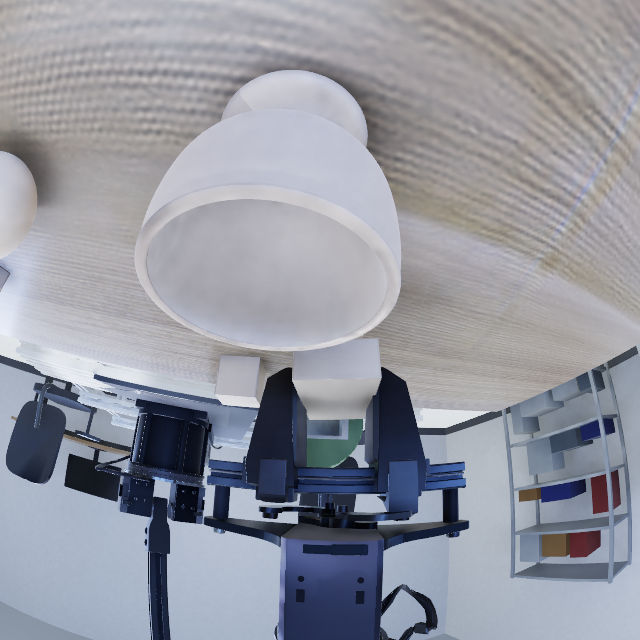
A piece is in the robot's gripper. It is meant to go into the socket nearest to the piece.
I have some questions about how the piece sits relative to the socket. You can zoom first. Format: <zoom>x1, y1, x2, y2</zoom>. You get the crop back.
<zoom>240, 340, 410, 510</zoom>
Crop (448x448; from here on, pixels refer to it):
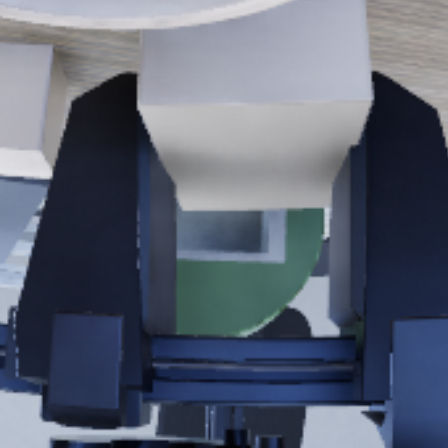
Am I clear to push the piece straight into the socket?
Not yet. Tilt the piece's rear end 5° right, pivoting on its leading end. Move the piece 11 mm left and 2 mm toward the bottom of the picture. Then push it straight in.
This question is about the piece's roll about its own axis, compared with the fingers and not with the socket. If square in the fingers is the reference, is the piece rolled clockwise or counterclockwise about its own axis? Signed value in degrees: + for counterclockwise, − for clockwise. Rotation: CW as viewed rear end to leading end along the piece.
1
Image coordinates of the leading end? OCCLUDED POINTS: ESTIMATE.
[259, 172]
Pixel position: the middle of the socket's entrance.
[199, 214]
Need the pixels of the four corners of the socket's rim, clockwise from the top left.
[131, 176], [269, 181], [268, 253], [126, 247]
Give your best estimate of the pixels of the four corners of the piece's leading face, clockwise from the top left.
[183, 137], [334, 133], [337, 207], [181, 211]
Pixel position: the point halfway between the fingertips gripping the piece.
[257, 98]
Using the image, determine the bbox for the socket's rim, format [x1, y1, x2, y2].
[126, 176, 269, 253]
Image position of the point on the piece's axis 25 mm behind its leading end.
[256, 133]
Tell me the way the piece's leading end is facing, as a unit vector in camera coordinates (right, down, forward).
[0.07, 0.50, 0.86]
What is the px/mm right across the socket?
4.5
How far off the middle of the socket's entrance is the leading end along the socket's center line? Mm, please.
Can't tell exactly from nearly end-on: about 15 to 35 mm. A look from the side would help.
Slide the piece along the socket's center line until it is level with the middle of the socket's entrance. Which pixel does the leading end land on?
[249, 205]
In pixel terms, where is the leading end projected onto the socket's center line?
[200, 183]
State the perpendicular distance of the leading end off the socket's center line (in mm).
11
